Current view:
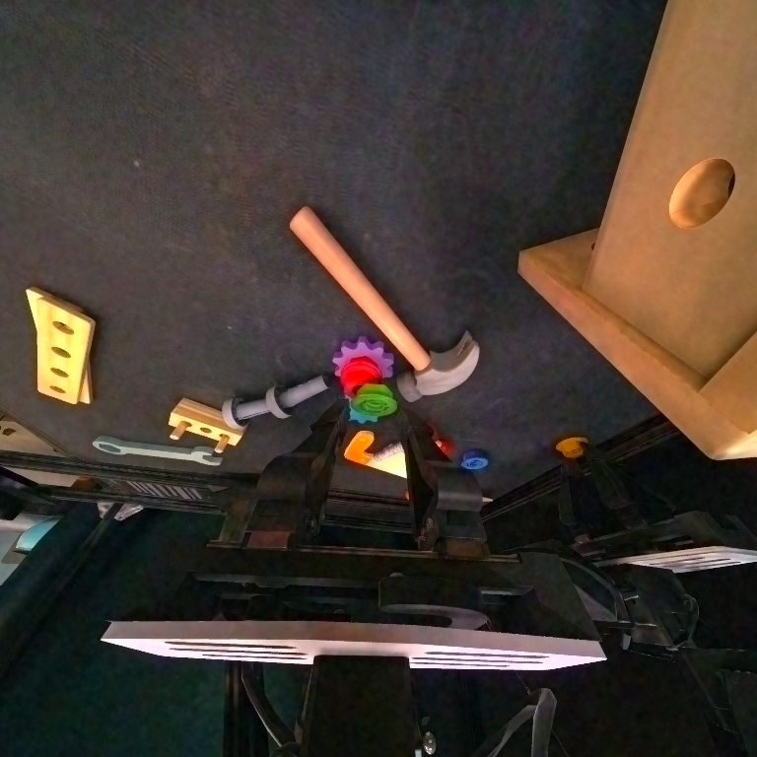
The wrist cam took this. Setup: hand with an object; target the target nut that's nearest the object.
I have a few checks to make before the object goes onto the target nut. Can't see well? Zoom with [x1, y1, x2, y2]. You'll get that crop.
[330, 340, 450, 460]
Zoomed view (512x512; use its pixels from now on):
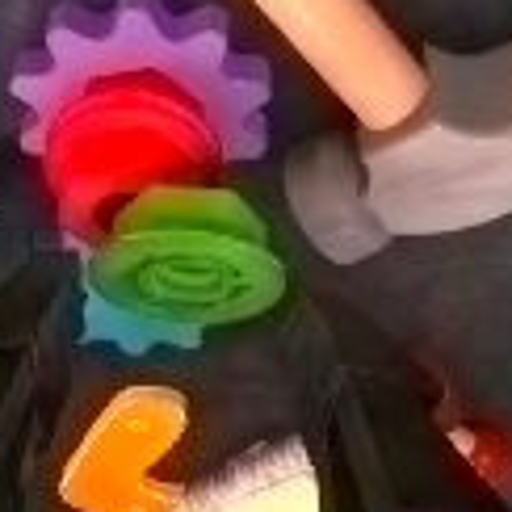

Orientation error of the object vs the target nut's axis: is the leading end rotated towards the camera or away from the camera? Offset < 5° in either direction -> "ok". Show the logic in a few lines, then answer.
Leading end at (189,221)
10 mm back along its center line: (186,271)
If it were straight, that would be at (187,265)
The difference has a component of 7.2 px away from the camera
At about 3.63 px/mm, that's 7.2 / 3.63 = 2.0 mm
Its back end leans asin(2.0 / 10) = 12° that way, so its leading end points towards the camera
Answer: towards

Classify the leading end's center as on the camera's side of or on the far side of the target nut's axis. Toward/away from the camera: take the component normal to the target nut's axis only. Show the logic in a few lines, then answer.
Leading end at (189,221), target nut at (126,217)
Gap along the axis ≈ 4.1 mm
Pushed straight on, it lands at (190,205)
Its miss has a component of 18.3 px towards the camera
Scale that way ≈ 3.62 px/mm
Offset = 18.3 / 3.62 = 5.1 mm
Answer: camera's side

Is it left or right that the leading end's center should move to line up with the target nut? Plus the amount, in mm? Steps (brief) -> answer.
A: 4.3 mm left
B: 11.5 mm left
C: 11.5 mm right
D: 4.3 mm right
Leading end at (189,221), target nut at (126,217)
Gap along the axis ≈ 4.1 mm
Pushed straight on, it lands at (190,205)
Its miss has a component of 62.6 px right
Scale that way ≈ 5.42 px/mm
Offset = 62.6 / 5.42 = 11.5 mm
Answer: B

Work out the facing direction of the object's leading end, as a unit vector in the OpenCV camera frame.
[0.04, -0.83, 0.55]
